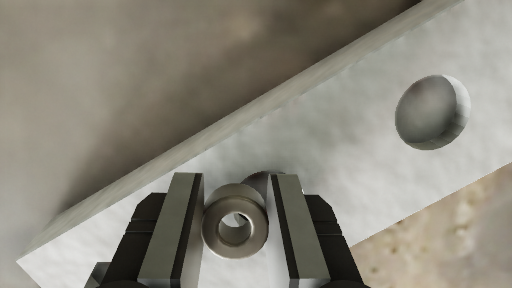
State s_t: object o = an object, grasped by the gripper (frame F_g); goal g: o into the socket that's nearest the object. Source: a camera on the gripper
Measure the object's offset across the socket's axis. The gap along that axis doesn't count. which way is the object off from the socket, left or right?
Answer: left

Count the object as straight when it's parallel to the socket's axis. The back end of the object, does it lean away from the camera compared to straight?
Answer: No

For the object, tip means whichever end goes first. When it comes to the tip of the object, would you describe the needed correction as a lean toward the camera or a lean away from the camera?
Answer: Toward

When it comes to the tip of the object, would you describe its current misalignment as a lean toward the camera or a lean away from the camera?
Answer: Away
